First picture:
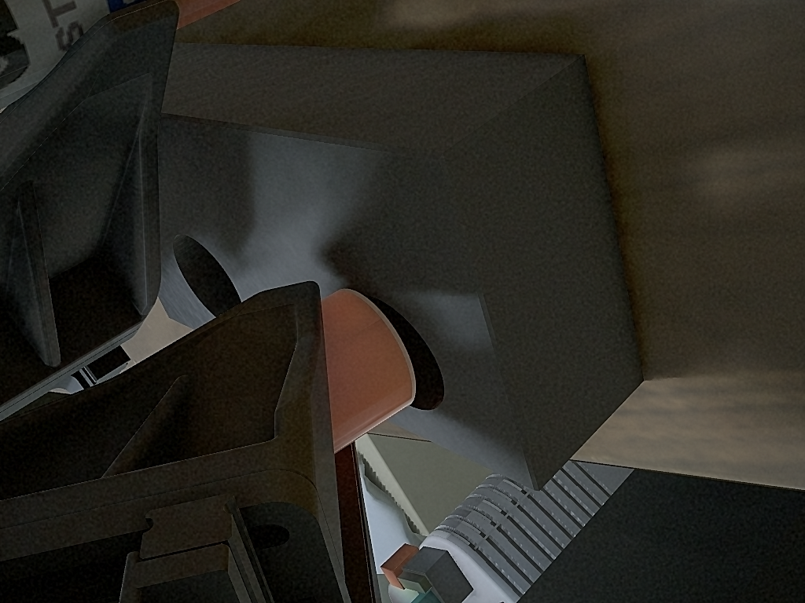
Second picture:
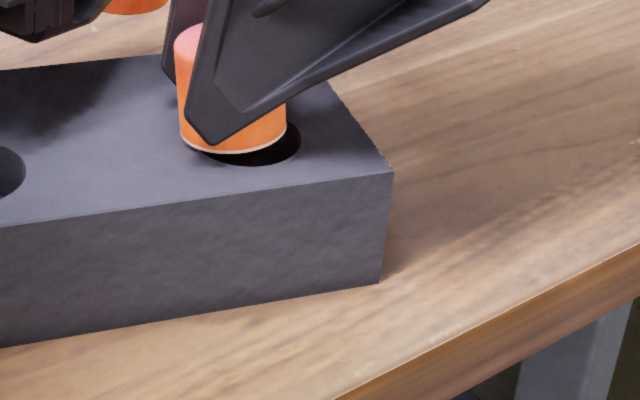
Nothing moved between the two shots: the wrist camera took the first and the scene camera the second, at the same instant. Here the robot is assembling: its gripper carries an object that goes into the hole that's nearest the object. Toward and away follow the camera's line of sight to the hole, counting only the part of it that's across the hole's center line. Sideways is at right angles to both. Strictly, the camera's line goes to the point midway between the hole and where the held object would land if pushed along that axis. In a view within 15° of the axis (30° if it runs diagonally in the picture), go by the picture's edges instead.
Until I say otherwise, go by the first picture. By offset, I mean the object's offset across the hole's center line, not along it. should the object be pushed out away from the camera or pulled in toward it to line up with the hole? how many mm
pulled in toward the camera, 1.5 mm
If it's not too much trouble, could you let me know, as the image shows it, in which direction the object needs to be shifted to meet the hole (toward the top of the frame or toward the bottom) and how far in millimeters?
Toward the bottom of the frame, 3.2 mm
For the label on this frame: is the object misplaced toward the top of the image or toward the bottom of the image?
Top
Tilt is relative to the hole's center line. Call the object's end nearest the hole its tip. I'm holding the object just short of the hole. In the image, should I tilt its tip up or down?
Up
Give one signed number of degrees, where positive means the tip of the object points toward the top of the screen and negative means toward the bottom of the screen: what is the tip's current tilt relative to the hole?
-7.0
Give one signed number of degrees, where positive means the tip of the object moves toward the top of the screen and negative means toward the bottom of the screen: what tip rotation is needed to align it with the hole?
7.0
